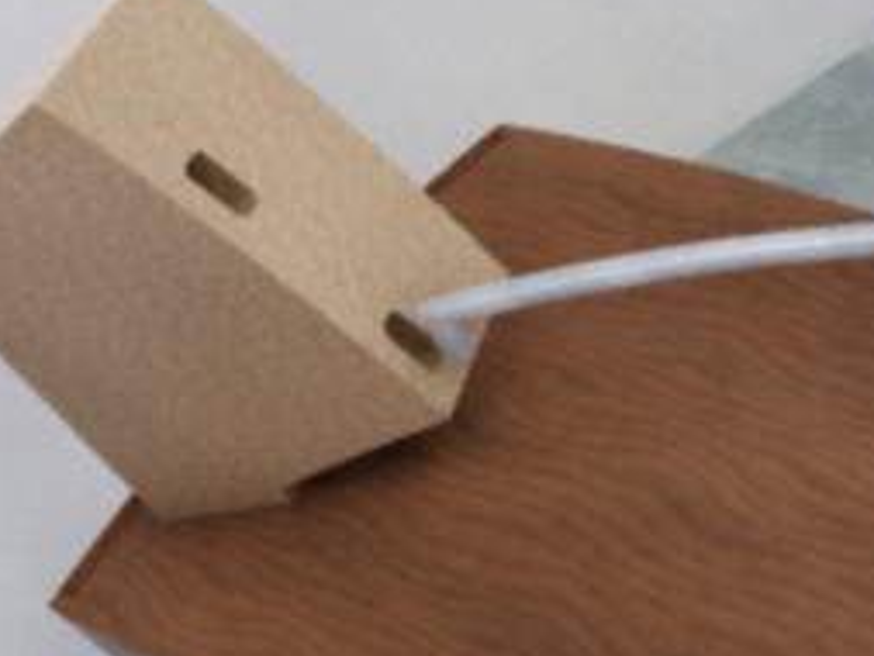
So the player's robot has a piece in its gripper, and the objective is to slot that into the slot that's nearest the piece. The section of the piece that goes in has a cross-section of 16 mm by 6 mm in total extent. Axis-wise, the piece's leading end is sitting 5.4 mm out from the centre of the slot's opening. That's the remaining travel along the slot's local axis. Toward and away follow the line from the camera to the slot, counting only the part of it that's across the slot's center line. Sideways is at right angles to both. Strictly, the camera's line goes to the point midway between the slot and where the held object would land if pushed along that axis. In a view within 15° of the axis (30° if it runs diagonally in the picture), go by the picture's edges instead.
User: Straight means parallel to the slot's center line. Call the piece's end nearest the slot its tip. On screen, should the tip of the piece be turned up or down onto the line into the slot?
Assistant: down

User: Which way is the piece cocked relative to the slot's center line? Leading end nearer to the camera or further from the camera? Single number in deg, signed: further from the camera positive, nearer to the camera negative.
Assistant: -11

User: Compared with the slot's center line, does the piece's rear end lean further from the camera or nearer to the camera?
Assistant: Further

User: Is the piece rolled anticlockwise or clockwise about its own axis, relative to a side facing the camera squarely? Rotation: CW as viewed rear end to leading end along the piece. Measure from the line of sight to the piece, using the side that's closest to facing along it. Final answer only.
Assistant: Anticlockwise
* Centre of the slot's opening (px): [414, 342]
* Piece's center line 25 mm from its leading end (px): [551, 306]
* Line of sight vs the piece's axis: 62 degrees
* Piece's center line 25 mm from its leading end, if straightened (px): [533, 293]
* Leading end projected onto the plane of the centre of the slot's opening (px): [413, 341]
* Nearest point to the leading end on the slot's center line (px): [434, 333]
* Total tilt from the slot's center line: 14 degrees
